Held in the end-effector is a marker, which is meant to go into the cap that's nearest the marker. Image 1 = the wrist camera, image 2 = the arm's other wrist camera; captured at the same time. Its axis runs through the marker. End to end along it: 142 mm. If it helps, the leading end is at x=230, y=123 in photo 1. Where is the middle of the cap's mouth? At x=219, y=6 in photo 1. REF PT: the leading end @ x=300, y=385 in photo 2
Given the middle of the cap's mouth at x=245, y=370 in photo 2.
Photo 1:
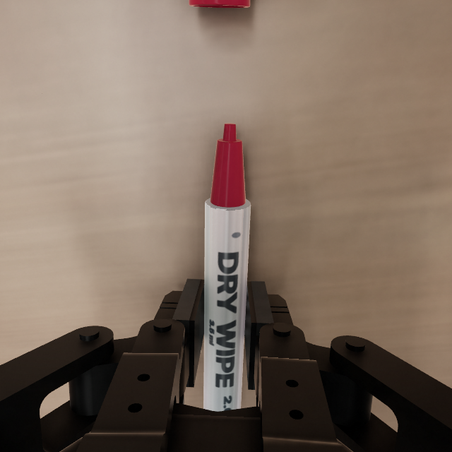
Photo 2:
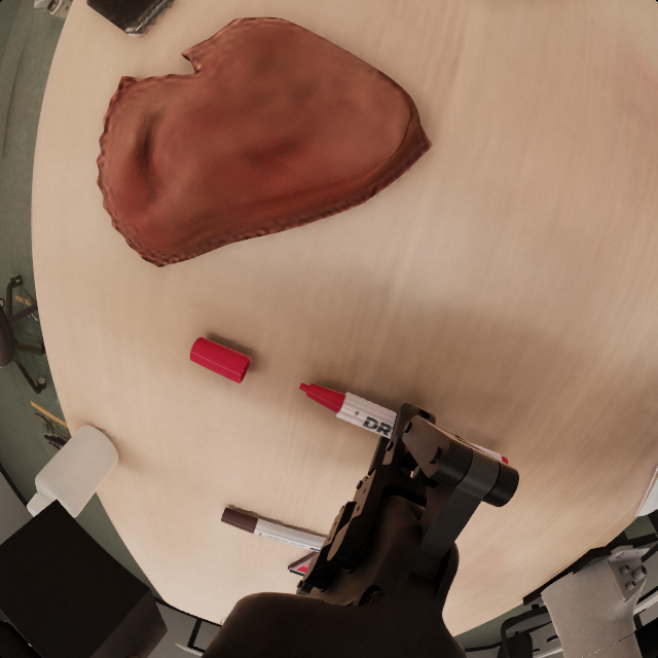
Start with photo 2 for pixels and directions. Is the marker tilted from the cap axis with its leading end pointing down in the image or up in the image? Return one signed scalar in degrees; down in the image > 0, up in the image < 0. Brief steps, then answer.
Leading end at x=300, y=385
50 mm back along its center line: x=380, y=420
If it were straight, that would be at x=380, y=416
The difference has a component of 4.3 px down in the image
At about 1.72 px/mm, that's 4.3 / 1.72 = 2.5 mm
Its tail end leans asin(2.5 / 50) = 3° that way, so its leading end points up in the image
Final answer: -3
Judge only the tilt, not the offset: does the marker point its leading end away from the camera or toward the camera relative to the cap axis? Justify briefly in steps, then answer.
Leading end at x=300, y=385
50 mm back along its center line: x=380, y=420
If it were straight, that would be at x=380, y=416
The difference has a component of 1.6 px toward the camera
At about 0.51 px/mm, that's 1.6 / 0.51 = 3.1 mm
Its tail end leans asin(3.1 / 50) = 4° that way, so its leading end points away from the camera
Final answer: away
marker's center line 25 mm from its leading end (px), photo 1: x=227, y=200
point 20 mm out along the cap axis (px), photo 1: x=218, y=83
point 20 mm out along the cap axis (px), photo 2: x=277, y=384
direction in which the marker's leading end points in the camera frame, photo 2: [-0.91, -0.41, 0.02]
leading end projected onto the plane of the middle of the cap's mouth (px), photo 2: x=247, y=363
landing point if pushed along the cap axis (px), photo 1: x=232, y=7
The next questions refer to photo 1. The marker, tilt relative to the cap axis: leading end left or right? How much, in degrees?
0 degrees
